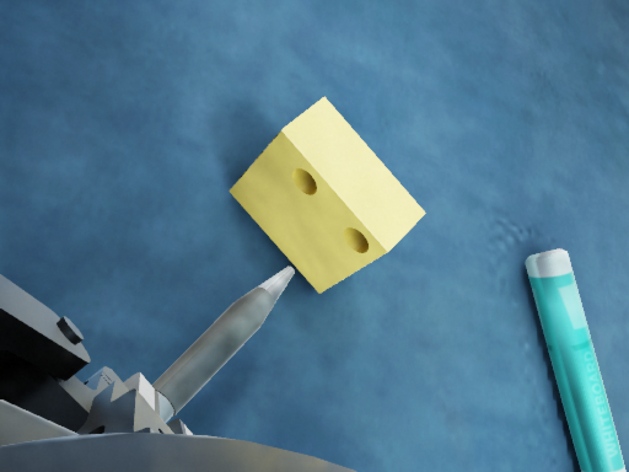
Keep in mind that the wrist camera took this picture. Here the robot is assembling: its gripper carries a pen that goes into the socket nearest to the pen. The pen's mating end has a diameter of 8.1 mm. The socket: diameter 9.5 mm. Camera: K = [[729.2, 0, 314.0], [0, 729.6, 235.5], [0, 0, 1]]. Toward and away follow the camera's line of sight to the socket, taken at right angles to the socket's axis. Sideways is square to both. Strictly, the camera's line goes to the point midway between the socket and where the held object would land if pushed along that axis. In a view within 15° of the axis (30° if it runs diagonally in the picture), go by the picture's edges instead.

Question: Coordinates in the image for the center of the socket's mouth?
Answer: (355, 240)
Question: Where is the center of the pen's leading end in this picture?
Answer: (290, 270)
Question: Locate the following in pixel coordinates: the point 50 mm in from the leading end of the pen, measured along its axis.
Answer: (175, 388)
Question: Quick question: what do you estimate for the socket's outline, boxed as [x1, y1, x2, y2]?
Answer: [343, 227, 368, 253]
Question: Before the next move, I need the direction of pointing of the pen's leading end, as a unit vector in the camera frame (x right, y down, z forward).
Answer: [0.55, -0.55, 0.63]
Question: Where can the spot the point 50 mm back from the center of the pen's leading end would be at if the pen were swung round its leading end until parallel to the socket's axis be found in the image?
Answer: (165, 388)
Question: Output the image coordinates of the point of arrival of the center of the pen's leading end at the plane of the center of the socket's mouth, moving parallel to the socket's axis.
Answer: (336, 226)
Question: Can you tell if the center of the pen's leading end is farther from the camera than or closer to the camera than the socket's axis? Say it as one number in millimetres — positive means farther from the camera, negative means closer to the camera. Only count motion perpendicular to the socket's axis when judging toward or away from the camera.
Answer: +2.4
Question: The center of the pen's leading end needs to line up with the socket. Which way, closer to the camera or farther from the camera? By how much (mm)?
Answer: Closer, 2.4 mm
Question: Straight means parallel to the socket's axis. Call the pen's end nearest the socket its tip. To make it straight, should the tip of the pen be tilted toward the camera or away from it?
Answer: The tip should be tilted 6° toward the camera.
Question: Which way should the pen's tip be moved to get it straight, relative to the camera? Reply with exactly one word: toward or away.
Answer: toward
